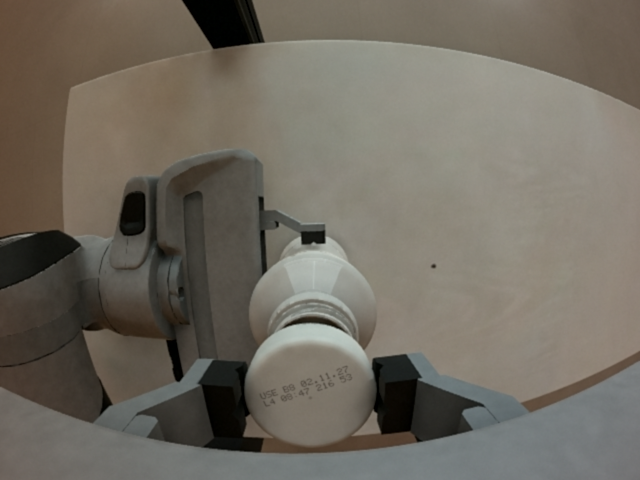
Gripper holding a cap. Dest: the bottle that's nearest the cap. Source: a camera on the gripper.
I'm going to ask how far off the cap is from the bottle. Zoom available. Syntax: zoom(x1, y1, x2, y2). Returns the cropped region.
zoom(220, 240, 440, 460)
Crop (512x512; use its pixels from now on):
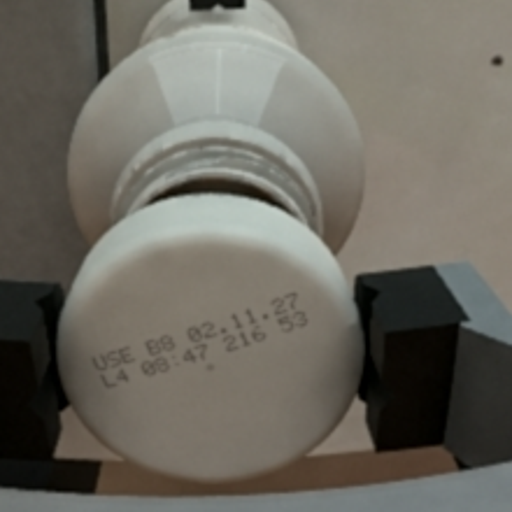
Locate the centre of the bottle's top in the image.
[215, 262]
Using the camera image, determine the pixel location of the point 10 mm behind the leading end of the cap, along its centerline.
[210, 359]
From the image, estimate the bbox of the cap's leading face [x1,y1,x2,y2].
[71, 193, 350, 436]
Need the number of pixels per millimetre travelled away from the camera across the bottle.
5.2
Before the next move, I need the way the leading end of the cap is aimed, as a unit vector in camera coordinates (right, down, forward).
[-0.02, 0.00, 1.00]
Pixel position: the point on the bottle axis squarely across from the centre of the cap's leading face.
[214, 336]
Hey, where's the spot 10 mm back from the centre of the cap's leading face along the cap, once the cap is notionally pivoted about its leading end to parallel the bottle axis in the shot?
[210, 366]
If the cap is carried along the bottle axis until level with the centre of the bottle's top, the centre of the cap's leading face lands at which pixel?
[212, 252]
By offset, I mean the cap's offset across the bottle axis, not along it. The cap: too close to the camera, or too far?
Too close
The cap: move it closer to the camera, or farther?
Farther
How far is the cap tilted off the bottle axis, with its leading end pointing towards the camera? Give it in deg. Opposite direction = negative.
-6
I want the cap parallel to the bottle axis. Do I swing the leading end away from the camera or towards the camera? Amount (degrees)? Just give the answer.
6° towards
